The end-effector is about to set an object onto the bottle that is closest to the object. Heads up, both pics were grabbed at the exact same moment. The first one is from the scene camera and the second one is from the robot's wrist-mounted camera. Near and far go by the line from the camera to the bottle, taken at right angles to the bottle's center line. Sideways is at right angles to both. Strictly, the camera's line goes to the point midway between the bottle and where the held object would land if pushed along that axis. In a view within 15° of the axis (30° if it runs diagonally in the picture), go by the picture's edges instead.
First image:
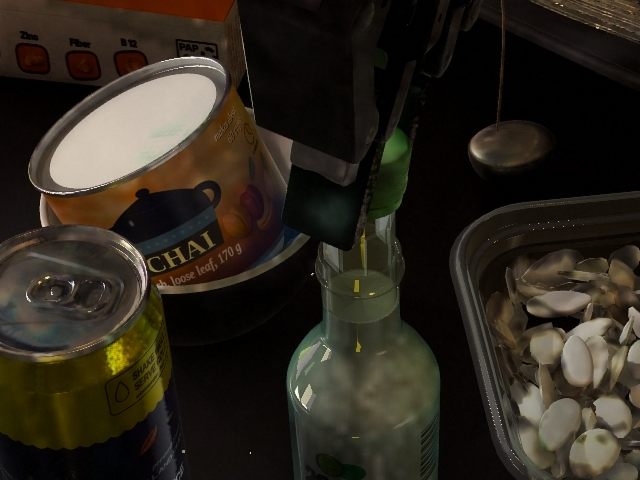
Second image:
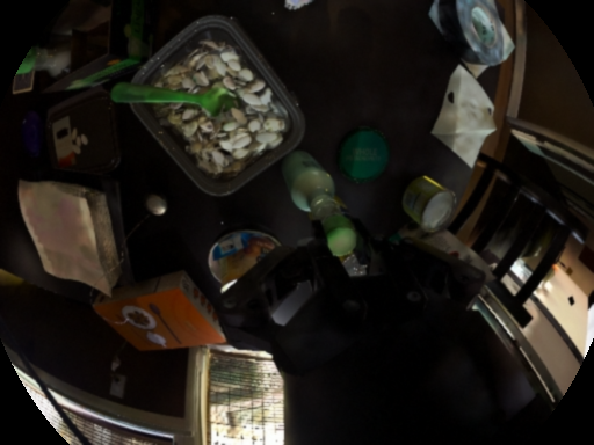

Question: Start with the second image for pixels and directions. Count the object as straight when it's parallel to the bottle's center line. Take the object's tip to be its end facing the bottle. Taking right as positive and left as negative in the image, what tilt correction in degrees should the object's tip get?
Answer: -3°
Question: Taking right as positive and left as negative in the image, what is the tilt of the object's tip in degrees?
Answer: 3°
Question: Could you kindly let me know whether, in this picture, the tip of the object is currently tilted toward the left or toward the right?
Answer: The tip is tilted toward the right.
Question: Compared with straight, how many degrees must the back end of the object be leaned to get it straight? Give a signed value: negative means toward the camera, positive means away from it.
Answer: +9°
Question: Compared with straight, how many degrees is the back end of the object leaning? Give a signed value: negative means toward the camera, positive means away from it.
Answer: -9°
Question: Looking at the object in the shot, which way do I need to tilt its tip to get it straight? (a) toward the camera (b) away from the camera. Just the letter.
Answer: a
